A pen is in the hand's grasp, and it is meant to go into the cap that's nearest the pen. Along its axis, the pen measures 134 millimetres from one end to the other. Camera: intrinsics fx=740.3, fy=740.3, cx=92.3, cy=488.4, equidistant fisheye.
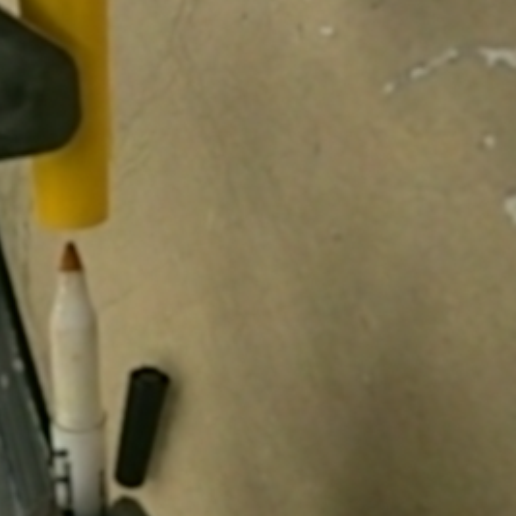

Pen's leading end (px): (70, 241)
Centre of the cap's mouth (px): (73, 217)
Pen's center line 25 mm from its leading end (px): (77, 375)
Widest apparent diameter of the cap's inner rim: 63 px
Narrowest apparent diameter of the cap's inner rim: 23 px
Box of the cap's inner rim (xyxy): [41, 206, 105, 229]
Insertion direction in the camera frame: [-0.03, -0.74, -0.67]
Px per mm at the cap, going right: 6.9
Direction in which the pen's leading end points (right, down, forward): [-0.03, -0.73, -0.68]
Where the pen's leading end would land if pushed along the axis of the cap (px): (68, 211)
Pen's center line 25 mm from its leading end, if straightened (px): (77, 376)

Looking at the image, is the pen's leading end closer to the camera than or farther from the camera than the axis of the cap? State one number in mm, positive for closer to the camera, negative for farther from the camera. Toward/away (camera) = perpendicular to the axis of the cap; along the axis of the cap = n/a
-2

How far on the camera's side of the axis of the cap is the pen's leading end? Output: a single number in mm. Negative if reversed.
-2
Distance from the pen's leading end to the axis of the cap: 2 mm
